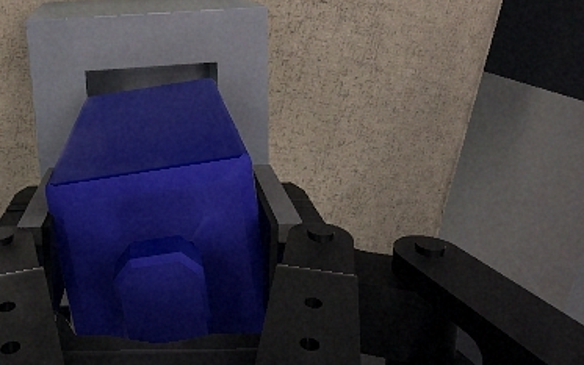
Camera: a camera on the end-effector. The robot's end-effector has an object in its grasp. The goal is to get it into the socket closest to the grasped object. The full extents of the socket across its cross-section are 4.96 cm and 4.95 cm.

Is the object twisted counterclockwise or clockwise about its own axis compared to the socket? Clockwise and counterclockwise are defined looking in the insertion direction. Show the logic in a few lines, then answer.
Across its leading end, its midline runs from (96,157) to (222,138)
Matched to the socket, that would run from (95,151) to (222,144)
So it's rolled about 6° counterclockwise
So: counterclockwise
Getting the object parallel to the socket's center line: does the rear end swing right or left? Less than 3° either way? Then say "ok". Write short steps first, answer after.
Leading end at (159,147)
50 mm back along its center line: (161,210)
If it were straight, that would be at (181,209)
The difference has a component of 18.9 px left
At about 3.79 px/mm, that's 18.9 / 3.79 = 5.0 mm
Its rear end leans asin(5.0 / 50) = 6° that way, so its leading end points right
So: right
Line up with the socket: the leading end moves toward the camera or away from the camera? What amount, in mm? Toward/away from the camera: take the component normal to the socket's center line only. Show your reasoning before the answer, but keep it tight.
Leading end at (159,147), socket at (155,130)
Gap along the axis ≈ 17.6 mm
Pushed straight in, it lands at (153,132)
Its miss has a component of 2.1 px away from the camera
Scale that way ≈ 2.52 px/mm
Offset = 2.1 / 2.52 = 0.8 mm
So: toward, 0.8 mm
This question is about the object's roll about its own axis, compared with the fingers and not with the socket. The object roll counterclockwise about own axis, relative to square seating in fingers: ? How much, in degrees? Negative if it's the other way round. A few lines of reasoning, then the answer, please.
Across its leading end, its midline runs from (96,157) to (222,138)
Square in the fingers, that would run from (95,149) to (222,146)
So it's rolled about 8° counterclockwise
So: 8
